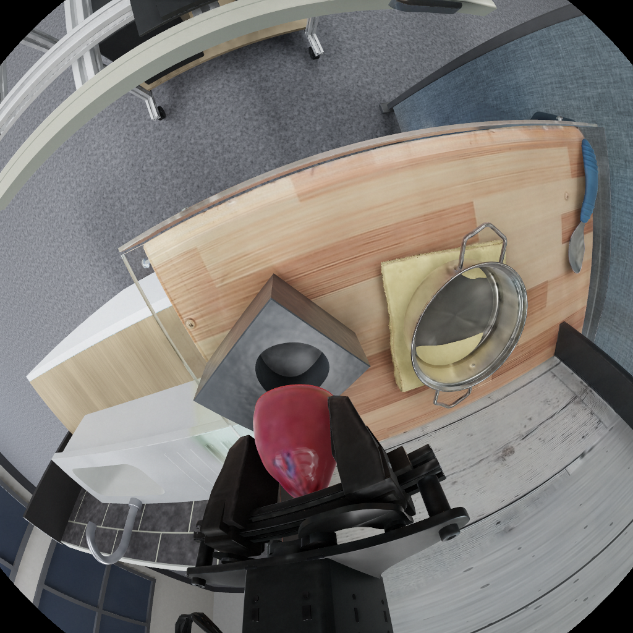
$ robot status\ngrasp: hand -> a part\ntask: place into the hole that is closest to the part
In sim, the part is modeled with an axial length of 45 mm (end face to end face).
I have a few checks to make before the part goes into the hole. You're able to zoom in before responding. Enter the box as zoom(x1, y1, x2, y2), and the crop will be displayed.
zoom(190, 300, 440, 550)
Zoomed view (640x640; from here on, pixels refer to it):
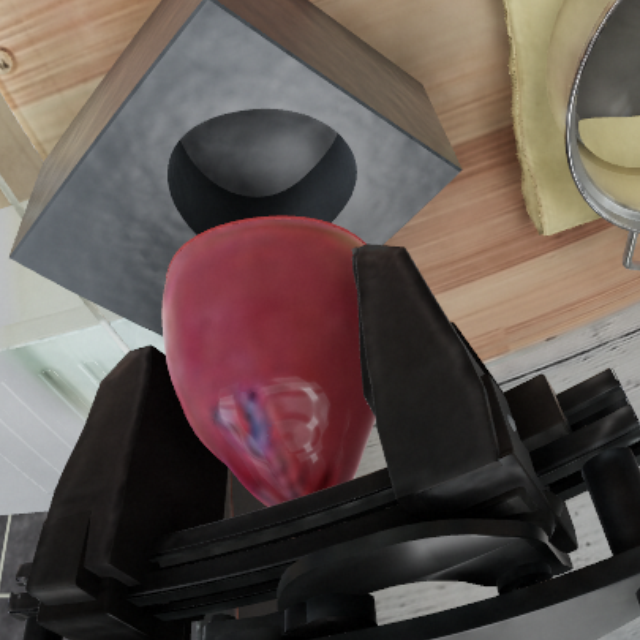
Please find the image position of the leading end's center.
(273, 297)
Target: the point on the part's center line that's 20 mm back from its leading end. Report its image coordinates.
(280, 381)
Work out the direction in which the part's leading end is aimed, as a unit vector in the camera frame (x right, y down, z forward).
[-0.11, -0.45, 0.88]
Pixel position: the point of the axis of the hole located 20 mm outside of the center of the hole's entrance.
(265, 249)
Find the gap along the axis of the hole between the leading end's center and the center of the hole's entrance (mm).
31.7
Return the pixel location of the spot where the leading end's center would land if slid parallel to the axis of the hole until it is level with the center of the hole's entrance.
(265, 197)
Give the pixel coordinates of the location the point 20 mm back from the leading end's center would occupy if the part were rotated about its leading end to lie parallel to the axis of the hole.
(279, 379)
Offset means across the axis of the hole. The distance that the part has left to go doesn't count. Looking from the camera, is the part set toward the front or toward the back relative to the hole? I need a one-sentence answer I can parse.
It is set toward the back.
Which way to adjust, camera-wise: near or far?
Near.
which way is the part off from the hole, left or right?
right
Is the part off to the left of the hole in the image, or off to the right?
It's off to the right.
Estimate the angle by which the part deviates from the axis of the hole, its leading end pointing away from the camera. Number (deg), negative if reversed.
-1
